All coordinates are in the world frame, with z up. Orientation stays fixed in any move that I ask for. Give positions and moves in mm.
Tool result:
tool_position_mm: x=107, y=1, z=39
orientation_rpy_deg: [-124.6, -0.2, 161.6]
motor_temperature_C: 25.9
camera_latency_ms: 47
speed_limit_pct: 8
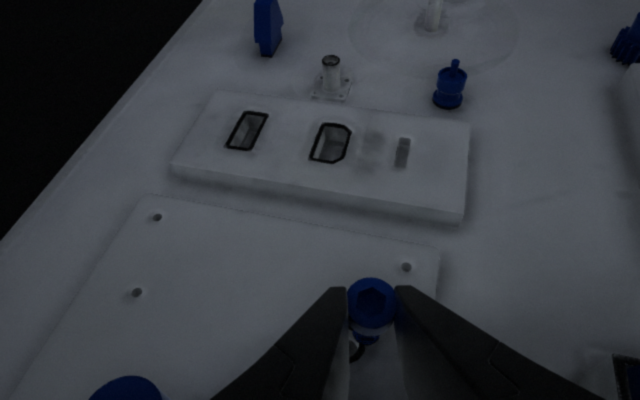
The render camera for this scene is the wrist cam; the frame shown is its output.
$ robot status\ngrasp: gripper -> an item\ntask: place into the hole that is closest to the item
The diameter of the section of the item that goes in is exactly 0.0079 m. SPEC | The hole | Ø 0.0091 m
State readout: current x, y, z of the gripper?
x=107, y=1, z=39

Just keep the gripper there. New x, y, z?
x=107, y=1, z=39
